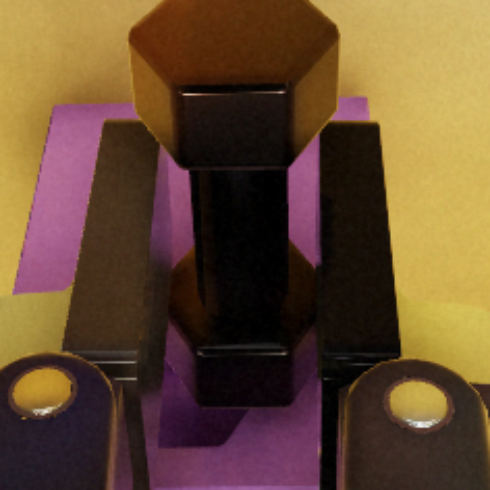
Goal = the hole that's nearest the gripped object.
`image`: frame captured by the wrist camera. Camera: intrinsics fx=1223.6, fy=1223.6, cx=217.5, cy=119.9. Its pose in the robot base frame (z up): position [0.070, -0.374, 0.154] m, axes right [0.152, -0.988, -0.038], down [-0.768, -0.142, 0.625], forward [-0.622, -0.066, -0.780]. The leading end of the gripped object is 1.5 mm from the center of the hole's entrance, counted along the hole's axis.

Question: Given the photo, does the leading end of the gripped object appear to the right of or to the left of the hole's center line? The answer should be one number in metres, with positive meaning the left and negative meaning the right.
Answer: -0.010
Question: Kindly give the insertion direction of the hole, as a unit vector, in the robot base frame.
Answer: [-0.98, -0.21, 0.00]
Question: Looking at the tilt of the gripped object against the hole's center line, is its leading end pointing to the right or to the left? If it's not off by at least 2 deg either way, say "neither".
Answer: neither
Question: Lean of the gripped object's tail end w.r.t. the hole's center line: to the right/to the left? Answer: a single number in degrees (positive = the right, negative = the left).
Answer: 1
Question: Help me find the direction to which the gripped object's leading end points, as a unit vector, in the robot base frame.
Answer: [-0.98, -0.19, 0.00]
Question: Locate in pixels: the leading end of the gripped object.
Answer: (245, 353)
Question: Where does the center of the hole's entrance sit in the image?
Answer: (169, 365)
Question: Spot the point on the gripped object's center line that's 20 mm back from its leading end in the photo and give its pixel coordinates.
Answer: (241, 238)
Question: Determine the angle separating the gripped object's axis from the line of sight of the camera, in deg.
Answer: 41 deg
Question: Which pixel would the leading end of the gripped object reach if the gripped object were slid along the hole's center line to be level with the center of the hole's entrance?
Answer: (245, 361)
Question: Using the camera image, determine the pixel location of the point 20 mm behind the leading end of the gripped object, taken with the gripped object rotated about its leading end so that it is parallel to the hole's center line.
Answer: (237, 238)
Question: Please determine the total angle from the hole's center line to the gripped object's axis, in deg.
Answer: 1 deg
